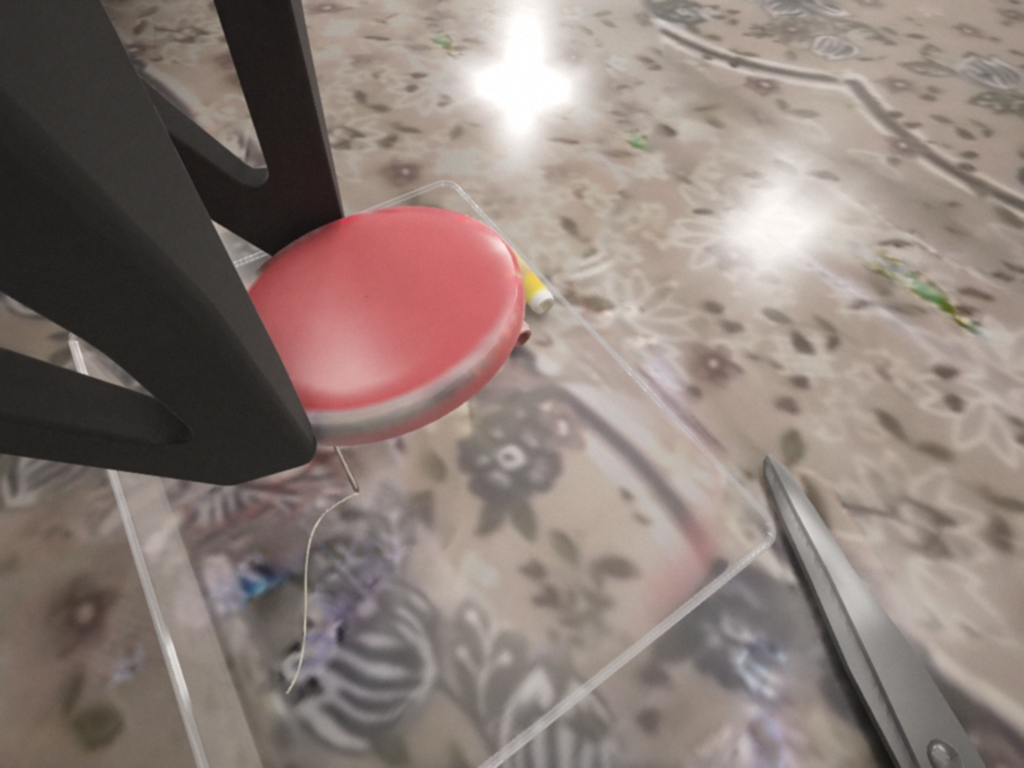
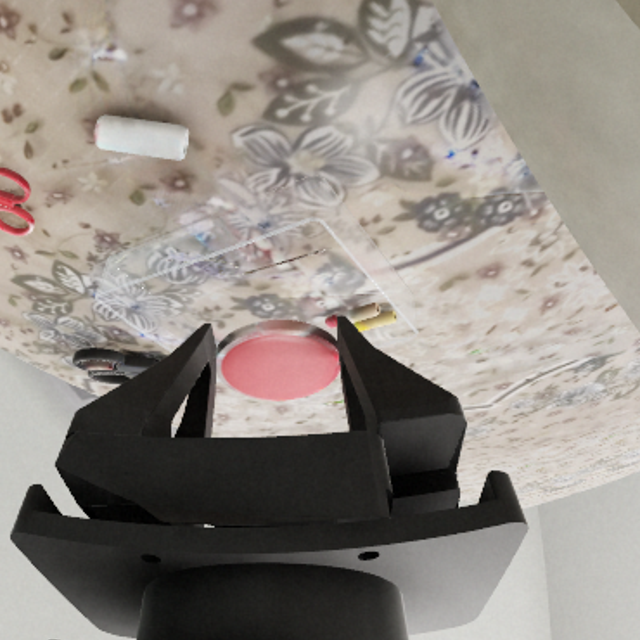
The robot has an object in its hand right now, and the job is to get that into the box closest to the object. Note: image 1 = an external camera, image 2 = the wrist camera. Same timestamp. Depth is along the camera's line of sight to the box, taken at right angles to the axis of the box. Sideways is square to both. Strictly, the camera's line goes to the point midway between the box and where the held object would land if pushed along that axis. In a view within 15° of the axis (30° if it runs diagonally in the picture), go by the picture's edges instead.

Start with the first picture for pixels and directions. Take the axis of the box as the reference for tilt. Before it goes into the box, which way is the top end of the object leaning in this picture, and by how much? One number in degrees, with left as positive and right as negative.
7°
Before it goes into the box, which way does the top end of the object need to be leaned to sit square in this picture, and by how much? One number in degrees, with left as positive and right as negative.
-7°
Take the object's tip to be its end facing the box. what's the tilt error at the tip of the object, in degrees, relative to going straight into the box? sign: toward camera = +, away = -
+8°
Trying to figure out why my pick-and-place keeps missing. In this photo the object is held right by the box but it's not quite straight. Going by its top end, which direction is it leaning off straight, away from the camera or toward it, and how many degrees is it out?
Away from the camera, 8°
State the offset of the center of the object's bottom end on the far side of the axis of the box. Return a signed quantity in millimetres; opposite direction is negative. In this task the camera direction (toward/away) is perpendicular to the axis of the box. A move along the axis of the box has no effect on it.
9.0
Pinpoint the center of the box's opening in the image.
[389, 420]
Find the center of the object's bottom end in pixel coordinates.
[378, 321]
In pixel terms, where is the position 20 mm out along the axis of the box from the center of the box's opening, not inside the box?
[366, 352]
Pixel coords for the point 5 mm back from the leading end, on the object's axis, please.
[367, 299]
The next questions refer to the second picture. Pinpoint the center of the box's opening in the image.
[256, 321]
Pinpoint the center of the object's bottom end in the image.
[278, 357]
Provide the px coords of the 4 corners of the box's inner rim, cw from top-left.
[93, 297], [317, 218], [418, 335], [220, 382]
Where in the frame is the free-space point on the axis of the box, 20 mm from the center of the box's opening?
[252, 367]
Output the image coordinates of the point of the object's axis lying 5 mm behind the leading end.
[278, 368]
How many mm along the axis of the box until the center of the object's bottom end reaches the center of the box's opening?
15.4 mm
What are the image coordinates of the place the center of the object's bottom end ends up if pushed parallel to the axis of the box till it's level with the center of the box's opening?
[280, 322]
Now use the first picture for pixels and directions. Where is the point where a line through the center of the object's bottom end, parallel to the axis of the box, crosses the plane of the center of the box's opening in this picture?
[393, 375]
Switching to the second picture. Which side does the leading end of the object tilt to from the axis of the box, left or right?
left
